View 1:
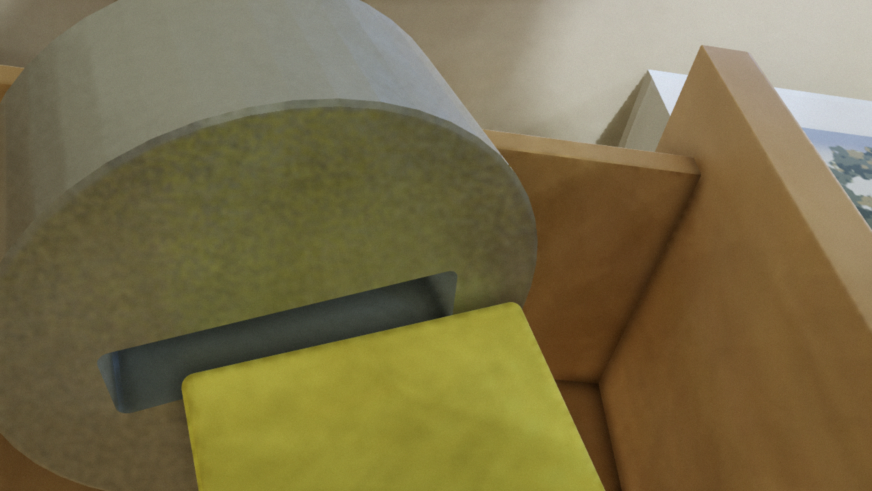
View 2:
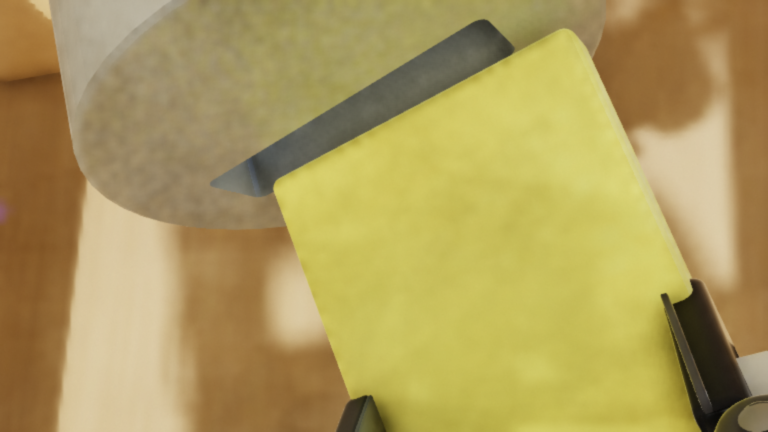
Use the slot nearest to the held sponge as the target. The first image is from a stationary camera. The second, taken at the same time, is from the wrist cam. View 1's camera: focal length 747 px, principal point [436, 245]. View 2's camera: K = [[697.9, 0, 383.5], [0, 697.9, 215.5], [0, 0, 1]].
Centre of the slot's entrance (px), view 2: [354, 121]
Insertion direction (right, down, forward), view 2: [-0.29, -0.90, 0.33]
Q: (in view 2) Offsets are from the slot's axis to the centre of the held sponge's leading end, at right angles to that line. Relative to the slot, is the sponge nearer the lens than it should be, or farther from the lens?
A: Nearer
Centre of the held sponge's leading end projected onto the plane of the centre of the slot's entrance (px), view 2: [413, 98]
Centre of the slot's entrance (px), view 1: [293, 339]
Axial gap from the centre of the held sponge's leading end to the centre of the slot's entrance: 4 mm
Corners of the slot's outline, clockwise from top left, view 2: [205, 184], [482, 14], [518, 50], [260, 199]
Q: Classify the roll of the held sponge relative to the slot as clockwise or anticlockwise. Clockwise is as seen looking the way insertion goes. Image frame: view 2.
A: Clockwise
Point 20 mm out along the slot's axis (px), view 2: [381, 203]
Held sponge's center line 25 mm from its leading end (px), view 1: [394, 463]
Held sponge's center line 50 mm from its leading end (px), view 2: [511, 335]
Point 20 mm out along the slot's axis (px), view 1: [320, 418]
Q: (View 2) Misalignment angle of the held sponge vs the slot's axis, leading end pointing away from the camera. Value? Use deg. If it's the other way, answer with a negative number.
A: -11.9
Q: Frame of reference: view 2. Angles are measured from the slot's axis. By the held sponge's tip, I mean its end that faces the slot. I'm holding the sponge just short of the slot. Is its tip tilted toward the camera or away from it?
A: Toward the camera.
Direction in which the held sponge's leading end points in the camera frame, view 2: [-0.37, -0.92, 0.13]
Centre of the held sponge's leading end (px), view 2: [418, 113]
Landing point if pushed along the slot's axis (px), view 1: [352, 338]
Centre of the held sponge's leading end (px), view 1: [358, 351]
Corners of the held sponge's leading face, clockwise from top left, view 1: [179, 372], [518, 295], [499, 334], [188, 410]
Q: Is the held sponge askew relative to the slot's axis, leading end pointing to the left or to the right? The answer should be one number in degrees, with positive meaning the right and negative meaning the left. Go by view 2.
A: -3.4
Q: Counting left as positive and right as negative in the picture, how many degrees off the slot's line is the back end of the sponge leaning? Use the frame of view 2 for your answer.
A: -3.4°
